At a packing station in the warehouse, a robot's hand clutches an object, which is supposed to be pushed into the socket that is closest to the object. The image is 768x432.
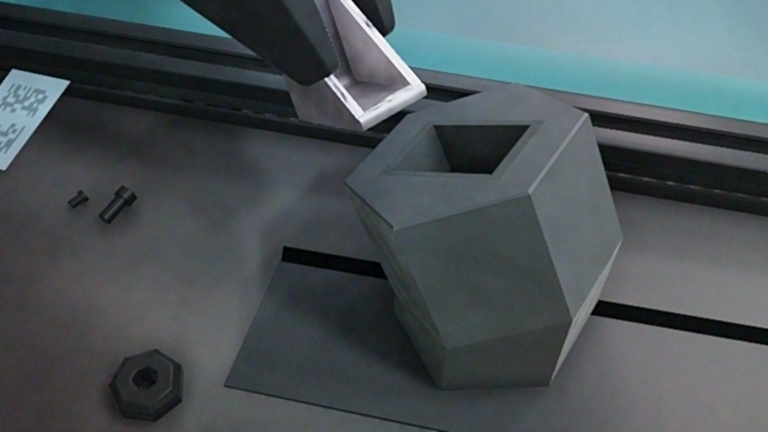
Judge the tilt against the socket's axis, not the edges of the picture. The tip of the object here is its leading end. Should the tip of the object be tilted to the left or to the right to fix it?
The tip should be tilted to the right.

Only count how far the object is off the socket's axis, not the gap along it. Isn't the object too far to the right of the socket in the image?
No

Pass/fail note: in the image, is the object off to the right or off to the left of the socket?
Off to the left

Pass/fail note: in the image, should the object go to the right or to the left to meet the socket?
To the right

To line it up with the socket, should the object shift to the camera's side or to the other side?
the camera's side

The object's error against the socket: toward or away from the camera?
Away

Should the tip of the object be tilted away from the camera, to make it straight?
Yes
